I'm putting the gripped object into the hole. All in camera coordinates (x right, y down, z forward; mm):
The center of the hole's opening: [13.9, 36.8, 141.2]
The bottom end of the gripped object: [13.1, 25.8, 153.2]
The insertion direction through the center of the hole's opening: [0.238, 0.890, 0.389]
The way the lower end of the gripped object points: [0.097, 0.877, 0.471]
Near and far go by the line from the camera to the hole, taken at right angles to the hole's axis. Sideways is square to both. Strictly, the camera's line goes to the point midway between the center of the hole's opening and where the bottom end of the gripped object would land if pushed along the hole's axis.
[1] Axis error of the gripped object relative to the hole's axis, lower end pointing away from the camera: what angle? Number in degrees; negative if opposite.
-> +5
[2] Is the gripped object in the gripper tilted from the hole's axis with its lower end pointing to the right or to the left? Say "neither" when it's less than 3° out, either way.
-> Left
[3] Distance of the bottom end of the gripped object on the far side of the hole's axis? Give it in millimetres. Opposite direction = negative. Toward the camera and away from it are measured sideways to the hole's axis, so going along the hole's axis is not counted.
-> +15.3
